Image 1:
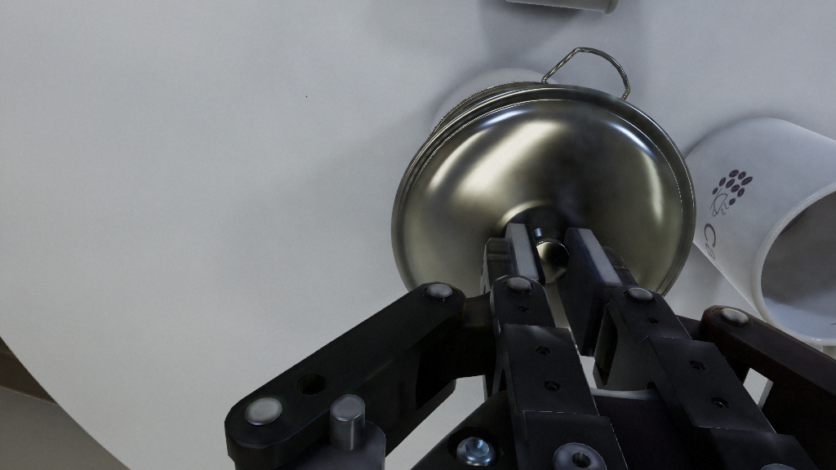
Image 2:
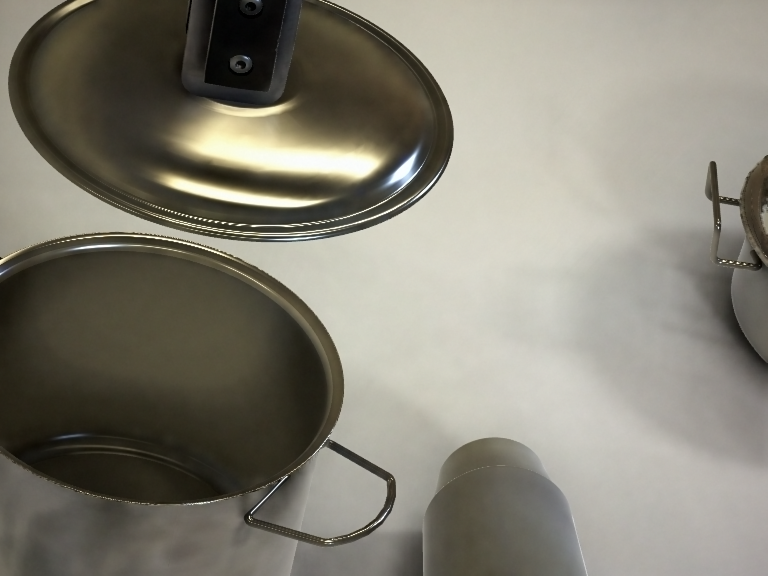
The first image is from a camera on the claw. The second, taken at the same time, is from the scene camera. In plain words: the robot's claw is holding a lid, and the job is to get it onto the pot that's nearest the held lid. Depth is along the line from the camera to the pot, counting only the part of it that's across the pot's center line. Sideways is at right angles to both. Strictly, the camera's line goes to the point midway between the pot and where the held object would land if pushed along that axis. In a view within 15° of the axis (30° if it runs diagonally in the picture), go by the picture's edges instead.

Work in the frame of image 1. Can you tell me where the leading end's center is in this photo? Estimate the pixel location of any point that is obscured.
(538, 236)

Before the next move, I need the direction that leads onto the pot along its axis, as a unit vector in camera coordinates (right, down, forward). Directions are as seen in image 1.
[0.06, -0.42, 0.90]

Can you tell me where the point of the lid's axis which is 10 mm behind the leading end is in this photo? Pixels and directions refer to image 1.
(543, 250)

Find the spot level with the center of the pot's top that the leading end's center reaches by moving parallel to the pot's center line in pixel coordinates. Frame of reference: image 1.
(515, 166)

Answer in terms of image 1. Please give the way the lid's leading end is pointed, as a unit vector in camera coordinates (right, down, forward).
[0.07, -0.43, 0.90]

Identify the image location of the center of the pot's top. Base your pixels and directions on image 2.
(144, 360)

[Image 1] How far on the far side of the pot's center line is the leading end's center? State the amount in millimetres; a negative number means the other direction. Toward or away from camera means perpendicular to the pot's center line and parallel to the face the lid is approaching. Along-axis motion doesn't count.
-10.1

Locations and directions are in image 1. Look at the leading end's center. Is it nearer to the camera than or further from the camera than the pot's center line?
nearer

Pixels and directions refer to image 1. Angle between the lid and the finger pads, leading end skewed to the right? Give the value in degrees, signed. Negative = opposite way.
0

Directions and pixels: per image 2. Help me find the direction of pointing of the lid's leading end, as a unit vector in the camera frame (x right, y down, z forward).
[-0.18, 0.76, 0.62]

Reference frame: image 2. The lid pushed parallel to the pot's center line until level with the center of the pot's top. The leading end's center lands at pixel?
(187, 358)

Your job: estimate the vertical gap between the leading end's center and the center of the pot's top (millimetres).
75.2

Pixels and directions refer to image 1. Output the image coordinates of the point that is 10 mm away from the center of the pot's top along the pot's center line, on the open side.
(520, 194)

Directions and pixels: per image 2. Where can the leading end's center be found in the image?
(233, 101)

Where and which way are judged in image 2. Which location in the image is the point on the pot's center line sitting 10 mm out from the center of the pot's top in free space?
(150, 328)

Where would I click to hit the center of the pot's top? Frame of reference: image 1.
(518, 187)
